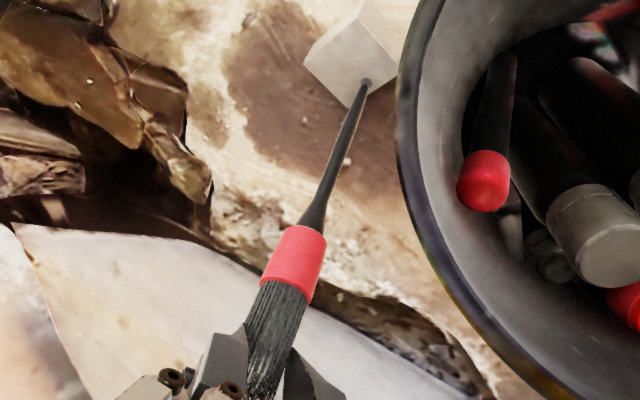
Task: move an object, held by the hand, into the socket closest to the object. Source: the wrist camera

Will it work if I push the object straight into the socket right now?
Not yet. Swing the object's rear end 2 degrees further from the camera, pivoting on its leading end. Move the object 1.7 mm nearer to the camera. Then push it straight in.
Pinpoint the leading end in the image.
x=365, y=85
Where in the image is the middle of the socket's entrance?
x=366, y=83
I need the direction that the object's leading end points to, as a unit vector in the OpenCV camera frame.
[0.28, -0.72, 0.63]
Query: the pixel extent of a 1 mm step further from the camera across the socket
1.4
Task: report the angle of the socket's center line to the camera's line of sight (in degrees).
36 degrees
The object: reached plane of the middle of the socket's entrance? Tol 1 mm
Yes
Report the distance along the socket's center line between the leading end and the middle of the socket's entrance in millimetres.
0.2 mm
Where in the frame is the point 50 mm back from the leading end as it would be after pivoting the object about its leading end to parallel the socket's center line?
x=344, y=138
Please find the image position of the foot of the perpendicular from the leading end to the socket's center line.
x=366, y=83
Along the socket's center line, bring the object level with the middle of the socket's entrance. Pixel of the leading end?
x=365, y=85
